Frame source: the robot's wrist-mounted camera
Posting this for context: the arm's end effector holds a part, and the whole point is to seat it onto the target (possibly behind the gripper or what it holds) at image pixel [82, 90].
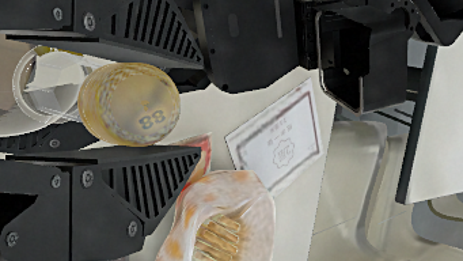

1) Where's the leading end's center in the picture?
(121, 104)
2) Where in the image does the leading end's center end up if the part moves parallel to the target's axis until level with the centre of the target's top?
(89, 96)
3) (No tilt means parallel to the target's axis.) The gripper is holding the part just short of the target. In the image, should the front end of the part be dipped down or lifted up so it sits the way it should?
up
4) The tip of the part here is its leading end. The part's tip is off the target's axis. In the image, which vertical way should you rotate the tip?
Up
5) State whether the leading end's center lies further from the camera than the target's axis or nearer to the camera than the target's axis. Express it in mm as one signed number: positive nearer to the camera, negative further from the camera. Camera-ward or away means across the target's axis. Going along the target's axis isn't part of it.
-3.4
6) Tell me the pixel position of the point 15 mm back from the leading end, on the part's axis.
(140, 105)
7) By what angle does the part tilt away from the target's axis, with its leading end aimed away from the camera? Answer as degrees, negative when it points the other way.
17
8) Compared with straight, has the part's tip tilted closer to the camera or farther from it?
Farther from the camera.
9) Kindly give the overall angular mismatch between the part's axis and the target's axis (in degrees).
18°
